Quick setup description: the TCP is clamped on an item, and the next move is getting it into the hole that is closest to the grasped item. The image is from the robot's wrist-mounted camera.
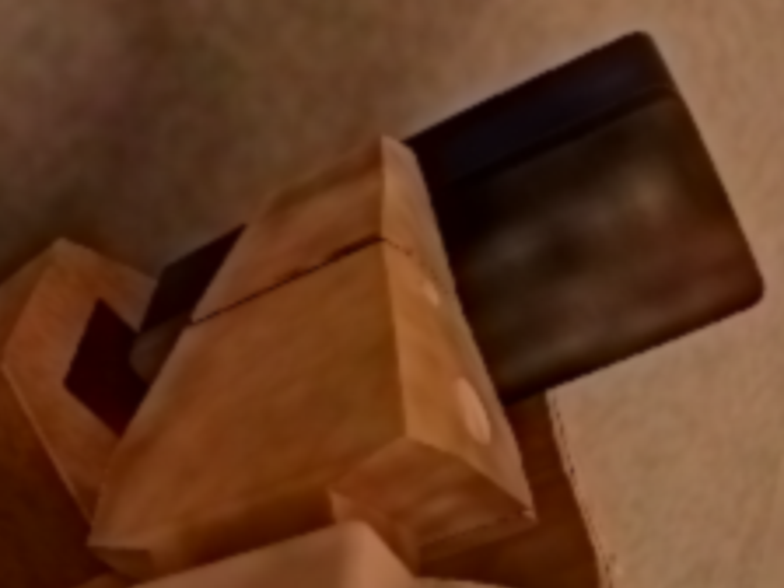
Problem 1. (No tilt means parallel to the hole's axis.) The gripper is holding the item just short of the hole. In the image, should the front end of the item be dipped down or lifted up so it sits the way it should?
down
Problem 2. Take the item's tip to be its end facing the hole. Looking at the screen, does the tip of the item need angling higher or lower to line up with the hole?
Lower
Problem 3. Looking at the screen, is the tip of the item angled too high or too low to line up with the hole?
Too high
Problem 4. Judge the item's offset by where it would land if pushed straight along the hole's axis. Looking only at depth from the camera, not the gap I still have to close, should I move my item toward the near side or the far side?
Toward the near side.
